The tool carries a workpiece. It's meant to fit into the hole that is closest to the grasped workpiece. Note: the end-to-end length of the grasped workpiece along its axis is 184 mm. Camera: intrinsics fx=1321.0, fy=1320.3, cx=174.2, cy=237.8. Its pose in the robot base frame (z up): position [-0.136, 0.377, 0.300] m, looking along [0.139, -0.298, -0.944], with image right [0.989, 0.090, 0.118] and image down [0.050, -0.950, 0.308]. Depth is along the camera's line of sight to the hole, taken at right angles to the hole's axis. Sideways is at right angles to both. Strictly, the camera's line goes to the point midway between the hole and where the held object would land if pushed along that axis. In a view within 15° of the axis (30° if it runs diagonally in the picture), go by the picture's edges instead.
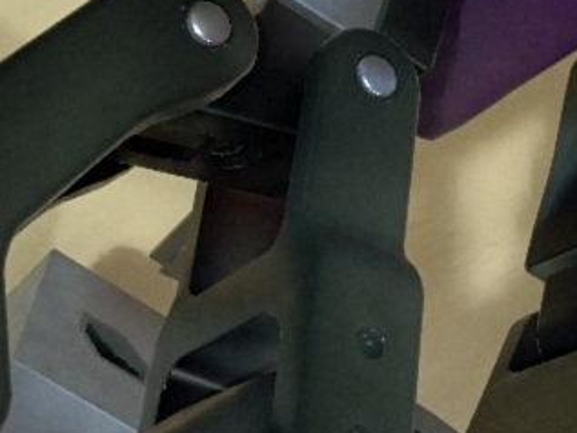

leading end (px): (167, 270)
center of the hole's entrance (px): (116, 349)
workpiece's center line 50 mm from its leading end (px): (318, 135)
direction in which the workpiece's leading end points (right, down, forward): [-0.47, 0.43, 0.77]
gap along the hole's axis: 22 mm
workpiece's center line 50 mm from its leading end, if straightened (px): (342, 114)
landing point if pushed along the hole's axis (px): (105, 326)
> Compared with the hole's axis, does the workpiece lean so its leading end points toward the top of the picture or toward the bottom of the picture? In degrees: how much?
0°
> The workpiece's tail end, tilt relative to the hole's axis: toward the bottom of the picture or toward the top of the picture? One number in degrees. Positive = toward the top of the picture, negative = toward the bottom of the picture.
0
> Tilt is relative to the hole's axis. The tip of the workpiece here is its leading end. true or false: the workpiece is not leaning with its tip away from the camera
false
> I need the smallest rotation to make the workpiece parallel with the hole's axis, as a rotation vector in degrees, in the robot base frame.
[-7, 6, -3]
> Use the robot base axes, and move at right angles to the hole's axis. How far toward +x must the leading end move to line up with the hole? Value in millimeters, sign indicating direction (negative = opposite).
2
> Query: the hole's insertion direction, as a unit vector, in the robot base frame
[-0.44, -0.73, -0.52]
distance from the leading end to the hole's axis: 5 mm
